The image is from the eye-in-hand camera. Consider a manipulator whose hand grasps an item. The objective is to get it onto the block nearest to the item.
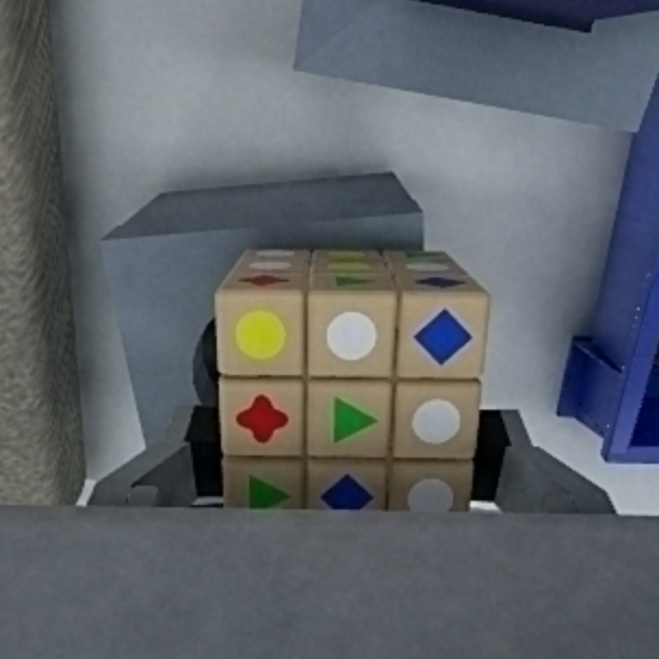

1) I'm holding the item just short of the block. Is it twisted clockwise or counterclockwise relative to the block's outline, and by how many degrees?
Clockwise, 5 degrees.
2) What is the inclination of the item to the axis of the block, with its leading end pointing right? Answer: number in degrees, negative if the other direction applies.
1
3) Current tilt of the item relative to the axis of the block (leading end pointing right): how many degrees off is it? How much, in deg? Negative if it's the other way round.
1
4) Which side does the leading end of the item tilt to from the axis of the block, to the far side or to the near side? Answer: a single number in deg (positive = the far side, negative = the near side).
5
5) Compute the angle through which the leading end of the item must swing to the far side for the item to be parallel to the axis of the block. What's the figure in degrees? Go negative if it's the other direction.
-5
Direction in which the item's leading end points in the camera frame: [0.02, -0.36, 0.93]
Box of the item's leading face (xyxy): [244, 248, 447, 436]
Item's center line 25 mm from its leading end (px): (345, 373)
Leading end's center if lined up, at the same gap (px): (276, 381)
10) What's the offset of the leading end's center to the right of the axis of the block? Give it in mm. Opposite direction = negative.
19.7
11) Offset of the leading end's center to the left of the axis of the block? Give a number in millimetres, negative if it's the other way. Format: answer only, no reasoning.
-19.7
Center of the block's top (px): (277, 375)
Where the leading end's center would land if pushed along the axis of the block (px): (342, 341)
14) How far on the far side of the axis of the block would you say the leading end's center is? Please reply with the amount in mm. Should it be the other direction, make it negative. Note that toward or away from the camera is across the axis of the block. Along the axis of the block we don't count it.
-11.9
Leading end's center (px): (343, 346)
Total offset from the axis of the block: 23.0 mm
